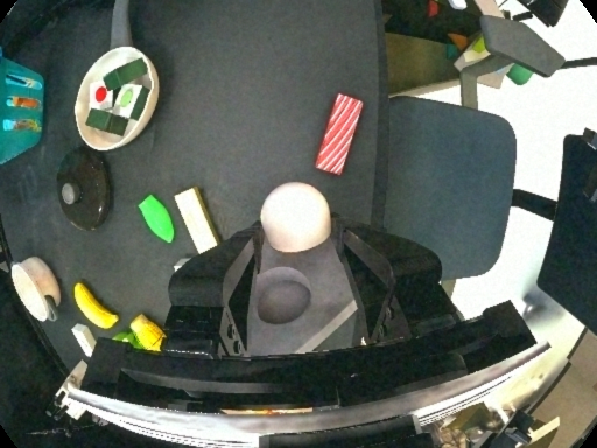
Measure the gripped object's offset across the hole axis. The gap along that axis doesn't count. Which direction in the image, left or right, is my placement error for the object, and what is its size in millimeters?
Right, 23.8 mm

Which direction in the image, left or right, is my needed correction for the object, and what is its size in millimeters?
Left, 23.8 mm

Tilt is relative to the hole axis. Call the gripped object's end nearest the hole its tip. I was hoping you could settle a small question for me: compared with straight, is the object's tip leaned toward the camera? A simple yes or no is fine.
Yes

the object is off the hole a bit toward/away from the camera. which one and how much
away, 16.3 mm
